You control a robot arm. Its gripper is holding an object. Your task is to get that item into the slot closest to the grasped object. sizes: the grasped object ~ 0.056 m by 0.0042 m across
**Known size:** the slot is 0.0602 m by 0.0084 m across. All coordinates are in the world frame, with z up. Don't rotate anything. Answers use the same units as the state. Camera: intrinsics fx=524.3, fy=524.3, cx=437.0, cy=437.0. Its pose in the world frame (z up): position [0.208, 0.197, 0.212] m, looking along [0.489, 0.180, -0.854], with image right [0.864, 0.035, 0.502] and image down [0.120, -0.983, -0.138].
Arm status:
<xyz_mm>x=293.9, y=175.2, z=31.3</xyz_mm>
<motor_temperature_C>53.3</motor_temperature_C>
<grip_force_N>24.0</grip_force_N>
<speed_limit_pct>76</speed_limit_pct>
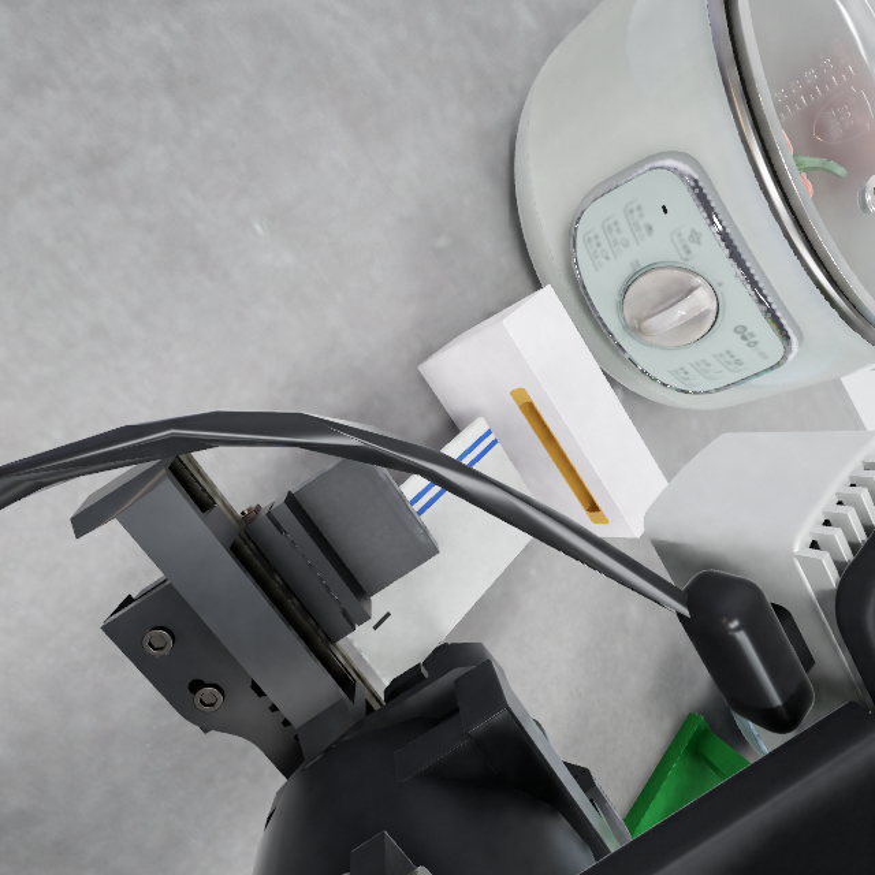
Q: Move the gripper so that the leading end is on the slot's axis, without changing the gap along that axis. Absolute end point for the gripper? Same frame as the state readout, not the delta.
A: x=299.6, y=168.9, z=39.5
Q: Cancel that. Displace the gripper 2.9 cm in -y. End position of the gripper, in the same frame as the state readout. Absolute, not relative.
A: x=293.9, y=146.2, z=31.3
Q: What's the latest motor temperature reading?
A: 53.3 C
